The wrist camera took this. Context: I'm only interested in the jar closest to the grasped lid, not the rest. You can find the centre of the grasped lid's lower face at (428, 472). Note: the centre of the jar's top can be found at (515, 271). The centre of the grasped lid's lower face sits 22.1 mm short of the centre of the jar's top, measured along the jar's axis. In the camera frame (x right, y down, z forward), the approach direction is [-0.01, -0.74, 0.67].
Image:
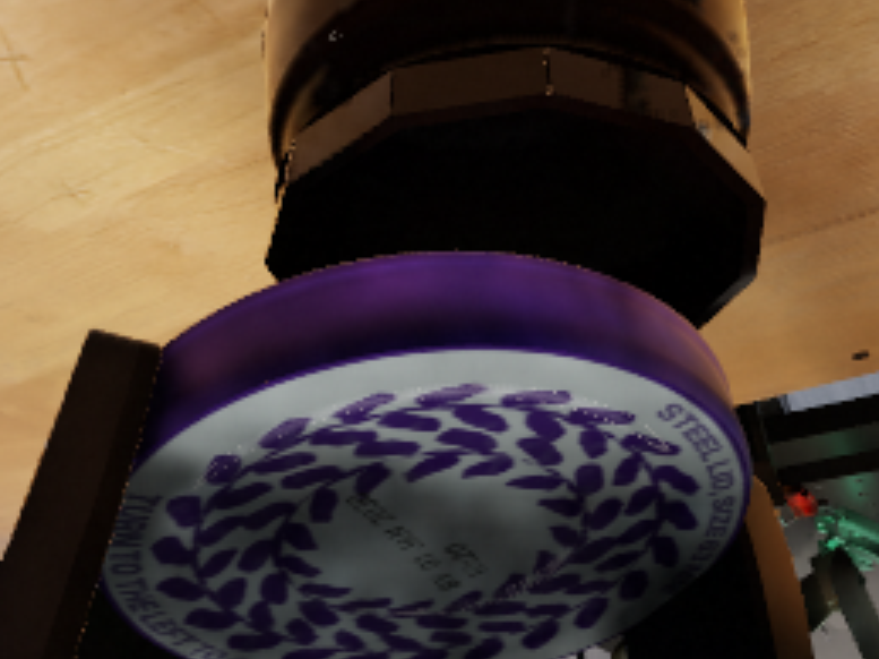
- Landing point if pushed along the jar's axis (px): (431, 297)
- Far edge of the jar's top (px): (509, 384)

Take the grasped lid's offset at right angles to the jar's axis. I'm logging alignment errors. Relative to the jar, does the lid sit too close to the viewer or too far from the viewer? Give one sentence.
It sits too far from the viewer.

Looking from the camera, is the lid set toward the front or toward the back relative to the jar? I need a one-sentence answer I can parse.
It is set toward the back.

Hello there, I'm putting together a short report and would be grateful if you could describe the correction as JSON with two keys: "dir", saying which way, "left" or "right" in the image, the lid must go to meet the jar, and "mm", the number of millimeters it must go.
{"dir": "right", "mm": 10.4}
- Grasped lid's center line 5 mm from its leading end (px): (431, 516)
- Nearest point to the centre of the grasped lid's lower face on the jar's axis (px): (525, 451)
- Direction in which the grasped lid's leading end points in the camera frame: [-0.12, -0.60, 0.79]

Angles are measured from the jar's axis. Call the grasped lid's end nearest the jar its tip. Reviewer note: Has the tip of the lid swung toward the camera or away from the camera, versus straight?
The tip has swung 11° away from the camera.
